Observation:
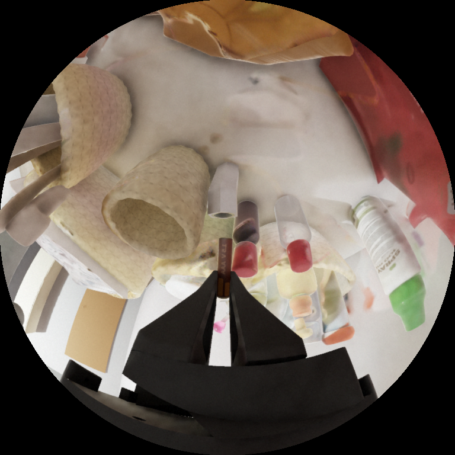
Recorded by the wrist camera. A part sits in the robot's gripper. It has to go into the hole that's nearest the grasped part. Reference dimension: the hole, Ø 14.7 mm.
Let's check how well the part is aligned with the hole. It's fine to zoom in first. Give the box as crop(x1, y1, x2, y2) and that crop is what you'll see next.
crop(180, 190, 290, 300)
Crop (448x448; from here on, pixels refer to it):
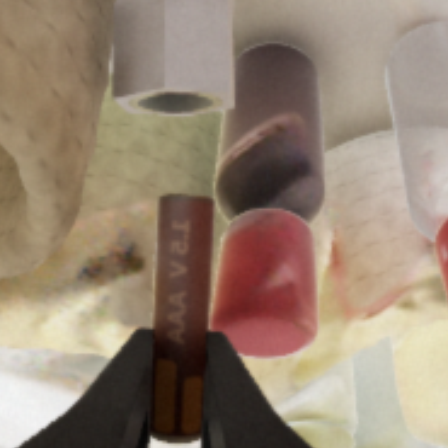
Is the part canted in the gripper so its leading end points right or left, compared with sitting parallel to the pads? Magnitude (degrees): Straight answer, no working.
0°
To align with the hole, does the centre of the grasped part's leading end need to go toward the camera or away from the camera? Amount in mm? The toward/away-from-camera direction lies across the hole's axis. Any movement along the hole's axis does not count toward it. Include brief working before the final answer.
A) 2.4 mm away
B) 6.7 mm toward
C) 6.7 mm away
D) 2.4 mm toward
Leading end at (186, 196), hole at (175, 103)
Gap along the axis ≈ 18.4 mm
Pushed straight in, it lands at (185, 95)
Its miss has a component of 8.4 px toward the camera
Scale that way ≈ 1.25 px/mm
Offset = 8.4 / 1.25 = 6.7 mm
Final answer: C
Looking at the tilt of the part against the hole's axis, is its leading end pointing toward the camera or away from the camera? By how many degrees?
toward, 1°
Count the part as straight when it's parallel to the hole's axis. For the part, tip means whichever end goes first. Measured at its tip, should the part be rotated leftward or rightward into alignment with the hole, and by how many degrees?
Leftward, 3°
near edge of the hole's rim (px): (175, 94)
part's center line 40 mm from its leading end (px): (176, 418)
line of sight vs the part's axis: 86°
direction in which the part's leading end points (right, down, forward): [0.04, -0.99, 0.13]
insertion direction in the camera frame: [-0.01, -0.99, 0.15]
